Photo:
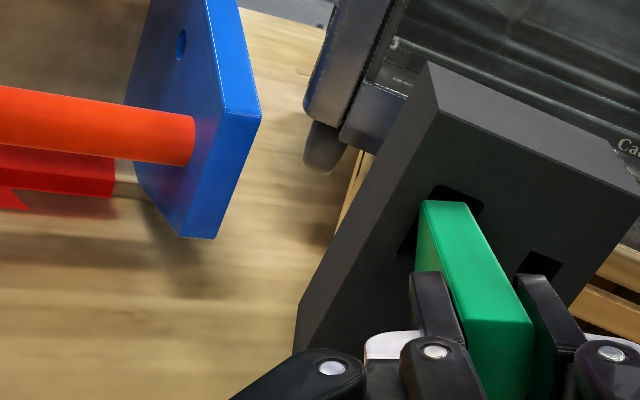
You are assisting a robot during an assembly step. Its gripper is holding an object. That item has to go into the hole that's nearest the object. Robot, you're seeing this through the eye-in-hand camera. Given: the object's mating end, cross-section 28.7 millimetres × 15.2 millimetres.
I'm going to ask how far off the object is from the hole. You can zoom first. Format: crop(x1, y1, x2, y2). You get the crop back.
crop(230, 80, 550, 400)
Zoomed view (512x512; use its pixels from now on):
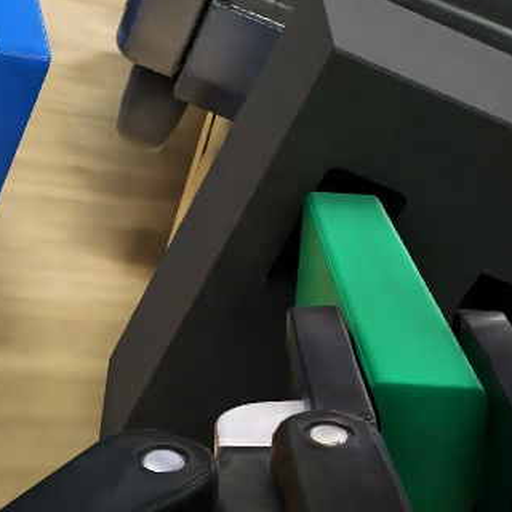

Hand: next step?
Tilt the object's rear end 3 degrees left and 13 degrees away from the camera, pivoting on its leading end. Turn it 21 degrees clockwise, as seen from its rear end. Shift the object 2.4 mm toward the camera. Then slide it straight in.

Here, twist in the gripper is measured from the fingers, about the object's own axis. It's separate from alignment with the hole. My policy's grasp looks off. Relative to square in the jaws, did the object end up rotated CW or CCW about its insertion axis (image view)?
CW

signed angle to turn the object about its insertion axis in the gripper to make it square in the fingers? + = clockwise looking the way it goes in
-2°

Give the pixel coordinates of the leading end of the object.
(336, 260)

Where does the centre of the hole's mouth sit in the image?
(333, 241)

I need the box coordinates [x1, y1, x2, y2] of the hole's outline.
[260, 163, 410, 313]

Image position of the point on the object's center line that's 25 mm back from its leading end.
(351, 304)

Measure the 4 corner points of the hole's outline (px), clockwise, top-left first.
(331, 163), (410, 197), (336, 313), (260, 283)

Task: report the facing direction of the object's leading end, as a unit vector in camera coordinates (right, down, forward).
[0.05, -0.27, 0.96]

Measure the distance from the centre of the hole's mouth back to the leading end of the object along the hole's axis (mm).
3.6

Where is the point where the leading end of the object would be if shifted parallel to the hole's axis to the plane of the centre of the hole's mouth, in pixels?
(334, 251)

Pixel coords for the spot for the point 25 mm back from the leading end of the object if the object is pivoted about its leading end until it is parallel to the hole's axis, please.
(349, 333)
